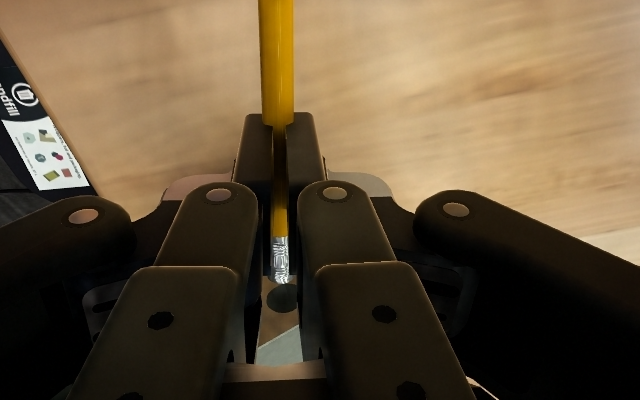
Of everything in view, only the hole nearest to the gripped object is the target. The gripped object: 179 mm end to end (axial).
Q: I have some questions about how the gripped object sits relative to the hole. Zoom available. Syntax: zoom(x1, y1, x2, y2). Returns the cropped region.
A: zoom(200, 170, 380, 350)
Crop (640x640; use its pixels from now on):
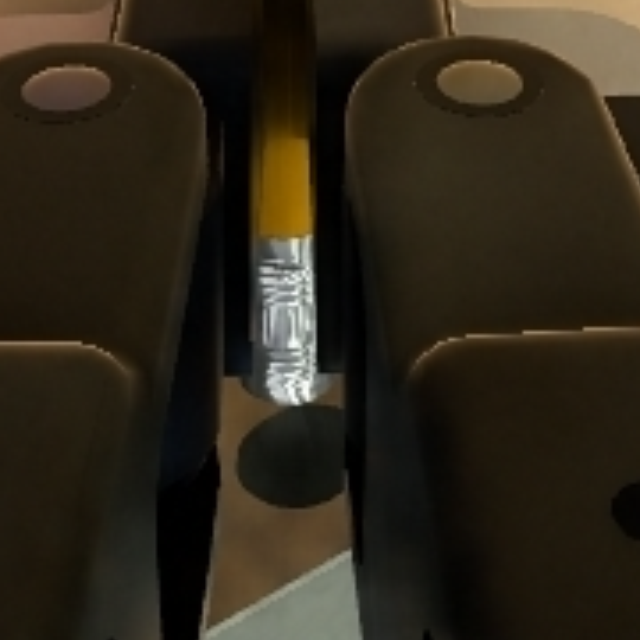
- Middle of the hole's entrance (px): [302, 453]
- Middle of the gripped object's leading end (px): [287, 377]
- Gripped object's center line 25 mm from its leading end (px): [282, 99]
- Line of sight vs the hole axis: 41 degrees
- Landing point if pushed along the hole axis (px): [298, 417]
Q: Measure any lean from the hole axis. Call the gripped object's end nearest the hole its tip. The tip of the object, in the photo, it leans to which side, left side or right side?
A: left
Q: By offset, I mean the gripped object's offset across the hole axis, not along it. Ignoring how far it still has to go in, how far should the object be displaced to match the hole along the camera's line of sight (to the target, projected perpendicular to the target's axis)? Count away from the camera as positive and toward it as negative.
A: -4 mm
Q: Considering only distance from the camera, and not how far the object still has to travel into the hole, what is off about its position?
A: It is too far from the camera
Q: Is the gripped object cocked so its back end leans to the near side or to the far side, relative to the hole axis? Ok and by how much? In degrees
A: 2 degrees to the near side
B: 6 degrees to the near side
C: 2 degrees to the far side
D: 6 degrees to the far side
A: D
